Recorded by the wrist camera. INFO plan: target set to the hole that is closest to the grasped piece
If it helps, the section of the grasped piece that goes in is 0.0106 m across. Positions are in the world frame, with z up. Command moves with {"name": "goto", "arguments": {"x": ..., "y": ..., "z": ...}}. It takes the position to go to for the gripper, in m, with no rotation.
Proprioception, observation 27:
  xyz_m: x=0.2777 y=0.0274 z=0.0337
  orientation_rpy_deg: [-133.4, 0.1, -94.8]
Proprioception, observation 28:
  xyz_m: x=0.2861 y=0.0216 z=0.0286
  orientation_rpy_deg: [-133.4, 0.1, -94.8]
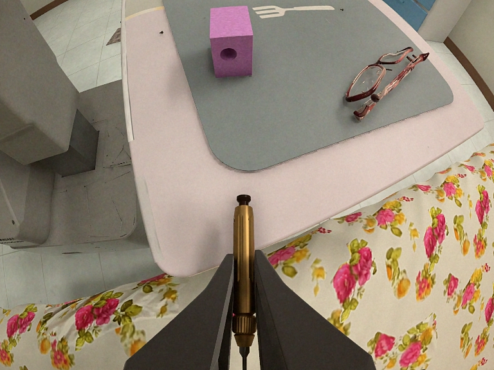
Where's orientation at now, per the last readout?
[-133.4, 0.1, -94.8]

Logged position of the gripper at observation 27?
x=0.2777 y=0.0274 z=0.0337

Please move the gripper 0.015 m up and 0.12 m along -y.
{"name": "goto", "arguments": {"x": 0.2861, "y": -0.0984, "z": 0.0436}}
